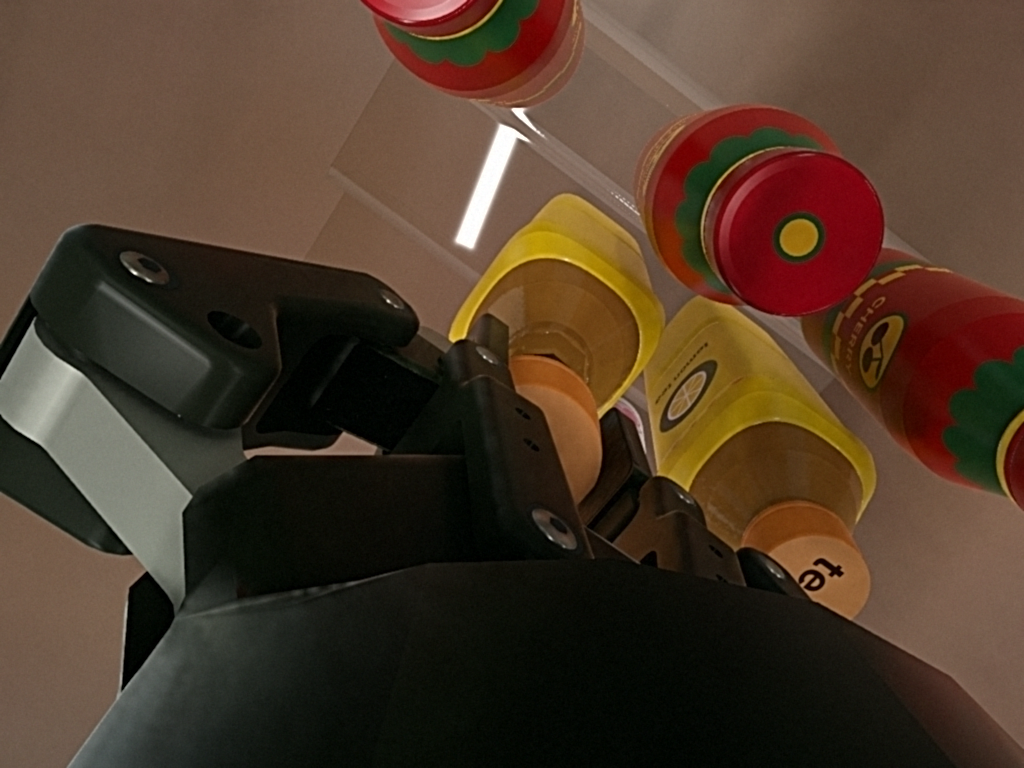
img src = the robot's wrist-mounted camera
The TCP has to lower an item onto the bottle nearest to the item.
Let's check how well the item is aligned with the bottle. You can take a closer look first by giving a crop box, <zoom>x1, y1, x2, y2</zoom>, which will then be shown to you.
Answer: <zoom>390, 230, 640, 480</zoom>
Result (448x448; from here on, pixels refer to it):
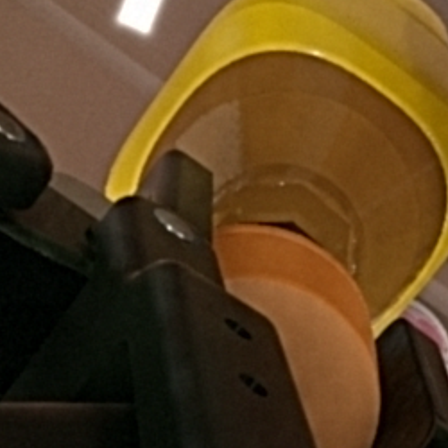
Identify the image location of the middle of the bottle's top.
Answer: (266, 291)
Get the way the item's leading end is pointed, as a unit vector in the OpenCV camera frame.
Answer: [0.04, -0.31, 0.95]
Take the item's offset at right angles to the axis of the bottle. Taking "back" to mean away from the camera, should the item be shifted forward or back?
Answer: back
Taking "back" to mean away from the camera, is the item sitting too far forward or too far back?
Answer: too far forward
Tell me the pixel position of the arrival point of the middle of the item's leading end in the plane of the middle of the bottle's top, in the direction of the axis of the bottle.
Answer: (267, 267)
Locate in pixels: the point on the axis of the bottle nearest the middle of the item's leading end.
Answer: (247, 368)
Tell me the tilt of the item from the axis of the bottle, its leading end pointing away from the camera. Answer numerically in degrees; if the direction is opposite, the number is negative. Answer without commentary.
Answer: 1
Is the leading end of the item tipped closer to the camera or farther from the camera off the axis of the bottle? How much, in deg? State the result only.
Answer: Farther, 1°
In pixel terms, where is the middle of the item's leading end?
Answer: (247, 340)
